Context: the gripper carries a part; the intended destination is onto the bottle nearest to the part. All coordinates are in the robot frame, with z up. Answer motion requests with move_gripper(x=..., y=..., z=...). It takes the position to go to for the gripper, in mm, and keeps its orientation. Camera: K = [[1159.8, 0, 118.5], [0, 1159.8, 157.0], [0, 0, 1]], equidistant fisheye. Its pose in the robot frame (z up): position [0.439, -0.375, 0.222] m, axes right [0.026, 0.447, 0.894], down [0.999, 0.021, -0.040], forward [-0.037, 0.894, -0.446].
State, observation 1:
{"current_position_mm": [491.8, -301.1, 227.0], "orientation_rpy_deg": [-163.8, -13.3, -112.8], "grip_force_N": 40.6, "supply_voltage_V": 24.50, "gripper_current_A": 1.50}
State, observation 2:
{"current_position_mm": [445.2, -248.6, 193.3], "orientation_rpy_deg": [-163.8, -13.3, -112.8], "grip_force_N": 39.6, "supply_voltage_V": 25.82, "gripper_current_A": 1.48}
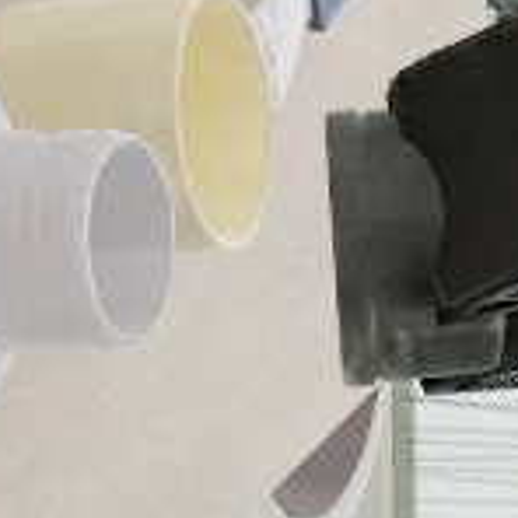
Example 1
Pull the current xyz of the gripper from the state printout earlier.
[445.2, -248.6, 193.3]
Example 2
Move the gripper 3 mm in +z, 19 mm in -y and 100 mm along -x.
move_gripper(x=345.2, y=-267.6, z=196.3)
